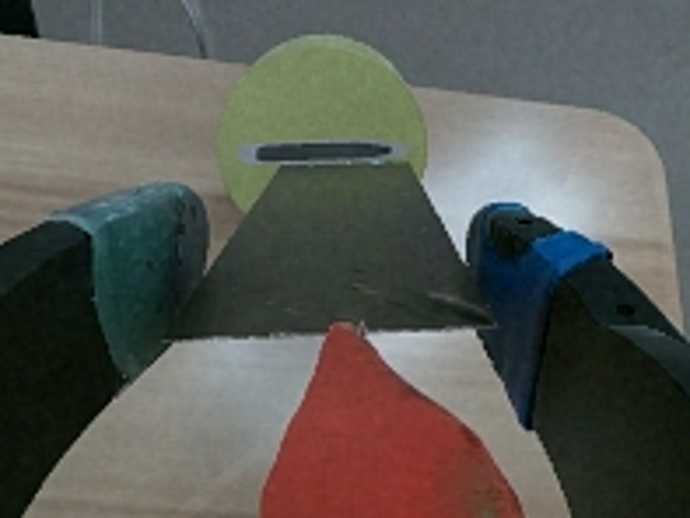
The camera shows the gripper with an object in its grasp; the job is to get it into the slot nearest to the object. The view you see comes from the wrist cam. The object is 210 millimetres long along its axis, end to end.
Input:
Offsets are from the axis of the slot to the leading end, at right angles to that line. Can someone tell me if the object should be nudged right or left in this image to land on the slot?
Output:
It should be nudged left.
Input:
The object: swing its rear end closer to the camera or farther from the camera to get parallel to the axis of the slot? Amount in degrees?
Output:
farther, 8°
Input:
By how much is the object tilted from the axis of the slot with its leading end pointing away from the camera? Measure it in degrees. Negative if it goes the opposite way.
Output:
8
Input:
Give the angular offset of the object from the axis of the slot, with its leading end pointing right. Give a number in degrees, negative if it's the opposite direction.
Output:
0
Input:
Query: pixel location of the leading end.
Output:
(345, 164)
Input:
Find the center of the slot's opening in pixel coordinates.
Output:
(323, 151)
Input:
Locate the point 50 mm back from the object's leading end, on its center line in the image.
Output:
(347, 190)
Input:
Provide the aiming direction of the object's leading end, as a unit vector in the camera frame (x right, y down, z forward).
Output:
[-0.11, -0.16, 0.98]
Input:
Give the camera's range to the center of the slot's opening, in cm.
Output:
26.0 cm
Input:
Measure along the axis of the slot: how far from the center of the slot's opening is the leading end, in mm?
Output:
Hard to tell at this size: roughly 0 to 26 mm. A closer look would settle it.
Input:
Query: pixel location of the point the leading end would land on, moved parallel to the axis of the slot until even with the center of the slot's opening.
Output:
(344, 149)
